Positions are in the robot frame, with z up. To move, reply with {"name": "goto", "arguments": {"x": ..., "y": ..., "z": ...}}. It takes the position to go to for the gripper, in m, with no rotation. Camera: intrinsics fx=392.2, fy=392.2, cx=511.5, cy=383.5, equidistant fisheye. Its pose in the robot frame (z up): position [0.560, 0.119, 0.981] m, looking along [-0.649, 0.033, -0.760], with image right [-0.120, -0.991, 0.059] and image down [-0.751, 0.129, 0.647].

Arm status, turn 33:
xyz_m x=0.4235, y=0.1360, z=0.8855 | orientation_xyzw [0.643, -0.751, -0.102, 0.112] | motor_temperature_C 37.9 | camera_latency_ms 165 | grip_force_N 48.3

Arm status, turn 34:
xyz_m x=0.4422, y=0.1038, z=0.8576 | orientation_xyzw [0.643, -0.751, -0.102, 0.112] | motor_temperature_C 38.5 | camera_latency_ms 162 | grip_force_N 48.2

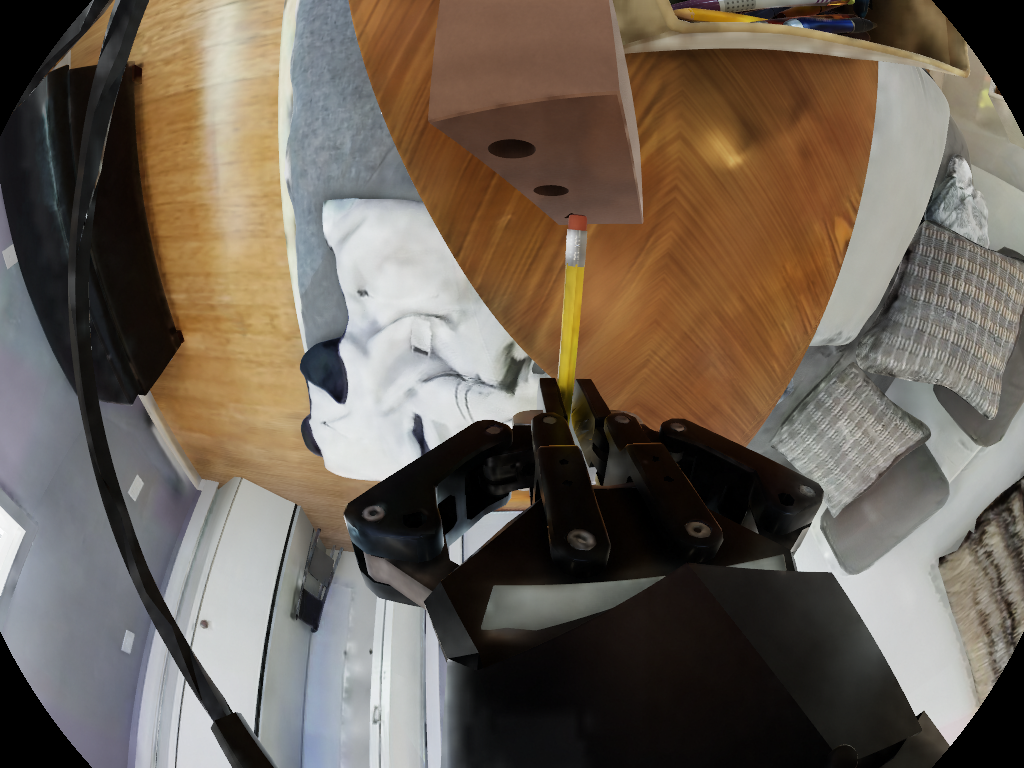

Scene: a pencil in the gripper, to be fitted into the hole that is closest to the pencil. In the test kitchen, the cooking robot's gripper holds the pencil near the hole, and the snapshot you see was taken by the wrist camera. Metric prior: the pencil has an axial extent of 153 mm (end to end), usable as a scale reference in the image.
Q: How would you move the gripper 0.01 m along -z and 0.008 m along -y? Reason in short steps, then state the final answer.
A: Now at x=0.4422, y=0.1038, z=0.8576
Move by x=0.0000, y=-0.0080, z=-0.0100
x: 0.4422 + 0.0000 = 0.4422
y: 0.1038 - 0.0080 = 0.0958
z: 0.8576 - 0.0100 = 0.8476
Answer: {"name": "goto", "arguments": {"x": 0.4422, "y": 0.0958, "z": 0.8476}}

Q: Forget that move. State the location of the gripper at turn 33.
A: x=0.4235, y=0.1360, z=0.8855

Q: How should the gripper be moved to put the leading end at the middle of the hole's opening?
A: {"name": "goto", "arguments": {"x": 0.4503, "y": 0.1119, "z": 0.8514}}
